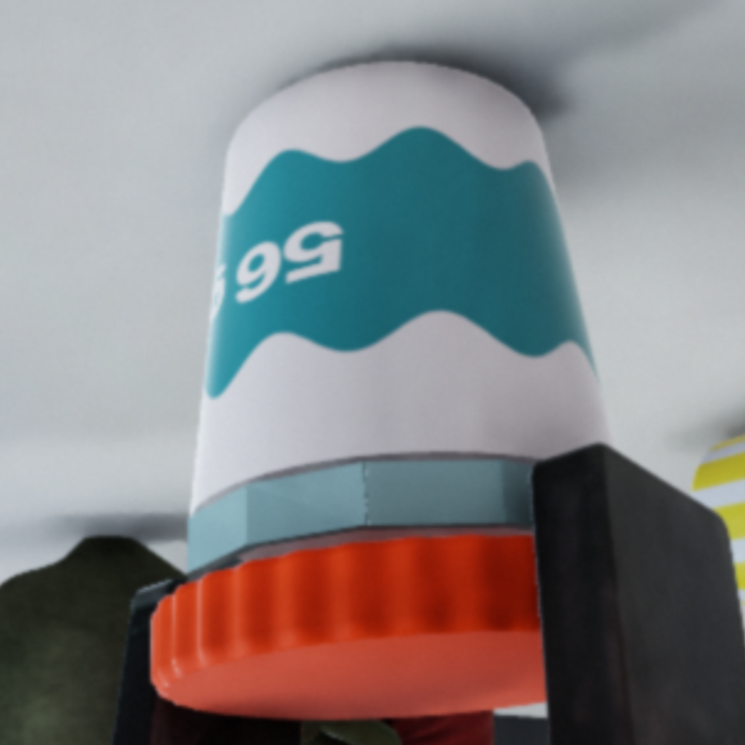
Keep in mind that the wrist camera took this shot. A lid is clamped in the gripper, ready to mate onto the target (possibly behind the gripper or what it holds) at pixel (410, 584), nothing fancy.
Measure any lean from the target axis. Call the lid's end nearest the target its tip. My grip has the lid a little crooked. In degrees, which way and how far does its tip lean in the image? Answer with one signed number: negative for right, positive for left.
1.5°
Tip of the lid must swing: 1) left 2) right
2
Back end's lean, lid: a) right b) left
a
